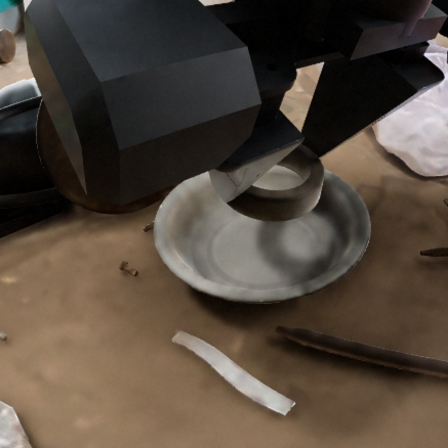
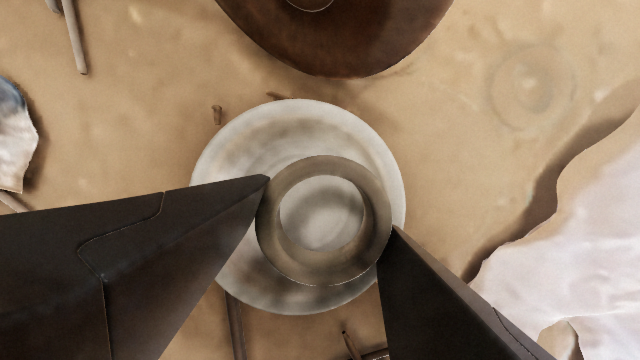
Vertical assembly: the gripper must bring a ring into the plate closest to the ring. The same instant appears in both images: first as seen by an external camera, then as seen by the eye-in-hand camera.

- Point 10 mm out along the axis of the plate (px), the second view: [299, 213]
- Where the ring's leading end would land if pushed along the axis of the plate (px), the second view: [320, 207]
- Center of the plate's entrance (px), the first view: [261, 214]
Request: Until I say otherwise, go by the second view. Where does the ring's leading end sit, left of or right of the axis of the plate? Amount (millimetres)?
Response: 10 mm right
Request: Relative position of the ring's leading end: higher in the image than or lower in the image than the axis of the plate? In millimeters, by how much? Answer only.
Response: 0 mm
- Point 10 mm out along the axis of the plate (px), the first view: [260, 198]
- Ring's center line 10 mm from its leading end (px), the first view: [271, 170]
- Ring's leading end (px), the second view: [322, 212]
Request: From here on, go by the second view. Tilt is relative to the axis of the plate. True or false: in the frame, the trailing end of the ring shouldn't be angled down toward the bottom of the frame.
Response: True
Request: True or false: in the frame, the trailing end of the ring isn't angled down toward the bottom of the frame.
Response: False
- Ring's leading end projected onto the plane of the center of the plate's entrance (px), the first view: [270, 203]
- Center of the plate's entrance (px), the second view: [300, 209]
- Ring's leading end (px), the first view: [269, 186]
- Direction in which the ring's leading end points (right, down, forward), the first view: [-0.07, 0.83, 0.56]
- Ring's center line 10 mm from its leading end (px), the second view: [324, 221]
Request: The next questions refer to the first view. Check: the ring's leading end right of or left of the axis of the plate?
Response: Right
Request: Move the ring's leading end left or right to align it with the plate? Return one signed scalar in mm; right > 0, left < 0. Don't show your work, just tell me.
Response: -4
